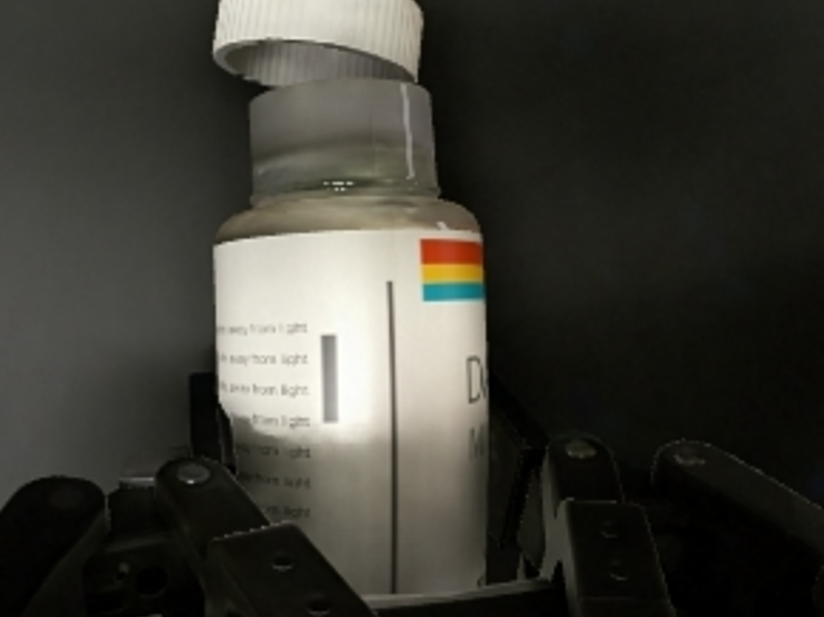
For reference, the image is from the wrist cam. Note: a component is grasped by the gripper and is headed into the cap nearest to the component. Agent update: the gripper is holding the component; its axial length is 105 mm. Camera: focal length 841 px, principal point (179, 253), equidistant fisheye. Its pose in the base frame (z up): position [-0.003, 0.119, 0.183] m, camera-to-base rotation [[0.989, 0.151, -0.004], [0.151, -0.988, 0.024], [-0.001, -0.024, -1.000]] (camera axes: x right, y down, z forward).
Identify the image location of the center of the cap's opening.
(314, 71)
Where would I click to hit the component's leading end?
(339, 103)
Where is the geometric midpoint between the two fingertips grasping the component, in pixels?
(336, 406)
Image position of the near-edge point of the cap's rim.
(315, 45)
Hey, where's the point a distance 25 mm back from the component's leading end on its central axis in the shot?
(347, 233)
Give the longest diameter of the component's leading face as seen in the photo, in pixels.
181
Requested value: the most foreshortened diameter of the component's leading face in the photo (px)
45
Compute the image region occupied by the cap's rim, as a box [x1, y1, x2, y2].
[224, 43, 403, 95]
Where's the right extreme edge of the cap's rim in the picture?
(403, 84)
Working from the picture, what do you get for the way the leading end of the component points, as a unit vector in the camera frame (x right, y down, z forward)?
[-0.03, -1.00, 0.08]
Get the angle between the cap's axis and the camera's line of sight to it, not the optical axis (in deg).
75
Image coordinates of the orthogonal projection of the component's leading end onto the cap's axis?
(310, 99)
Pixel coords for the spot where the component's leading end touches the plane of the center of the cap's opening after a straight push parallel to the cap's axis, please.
(343, 75)
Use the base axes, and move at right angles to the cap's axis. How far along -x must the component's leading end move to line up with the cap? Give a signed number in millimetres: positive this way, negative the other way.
6
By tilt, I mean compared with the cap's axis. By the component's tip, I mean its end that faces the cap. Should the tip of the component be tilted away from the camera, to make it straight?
No
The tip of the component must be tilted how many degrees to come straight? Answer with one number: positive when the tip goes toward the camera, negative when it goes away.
+2°
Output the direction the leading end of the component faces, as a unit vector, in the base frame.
[-0.18, 0.98, -0.05]
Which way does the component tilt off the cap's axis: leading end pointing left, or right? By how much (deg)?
11° left
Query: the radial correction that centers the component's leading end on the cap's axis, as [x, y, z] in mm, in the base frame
[-5.6, 0.0, -1.0]
